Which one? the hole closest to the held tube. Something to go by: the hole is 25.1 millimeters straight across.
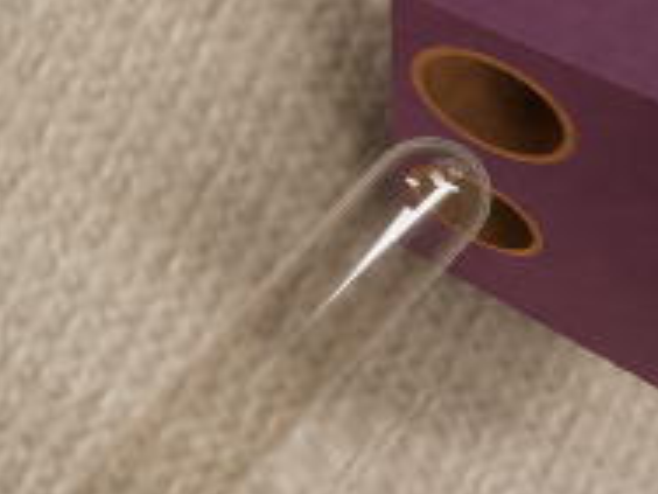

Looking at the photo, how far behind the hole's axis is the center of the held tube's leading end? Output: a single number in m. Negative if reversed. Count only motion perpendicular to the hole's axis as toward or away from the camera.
0.0063
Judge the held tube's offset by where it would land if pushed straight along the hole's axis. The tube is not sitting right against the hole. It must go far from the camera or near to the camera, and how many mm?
Near to the camera, by 6.3 mm.
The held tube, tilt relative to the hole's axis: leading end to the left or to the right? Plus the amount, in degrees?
7° right
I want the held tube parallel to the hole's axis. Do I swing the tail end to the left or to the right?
right
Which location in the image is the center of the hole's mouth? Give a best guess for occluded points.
(489, 106)
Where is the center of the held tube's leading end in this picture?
(465, 155)
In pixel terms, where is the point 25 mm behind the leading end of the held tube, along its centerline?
(365, 262)
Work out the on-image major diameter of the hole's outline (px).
159
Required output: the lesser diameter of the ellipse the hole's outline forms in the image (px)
73
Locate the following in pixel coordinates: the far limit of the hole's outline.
(470, 134)
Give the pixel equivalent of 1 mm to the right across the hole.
6.4
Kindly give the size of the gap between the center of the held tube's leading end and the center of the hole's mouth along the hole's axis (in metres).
0.0065
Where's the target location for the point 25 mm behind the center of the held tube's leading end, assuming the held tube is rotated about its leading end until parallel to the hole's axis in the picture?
(380, 274)
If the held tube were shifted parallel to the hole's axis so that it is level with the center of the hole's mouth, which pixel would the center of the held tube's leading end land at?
(487, 125)
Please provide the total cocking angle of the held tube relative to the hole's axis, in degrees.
7
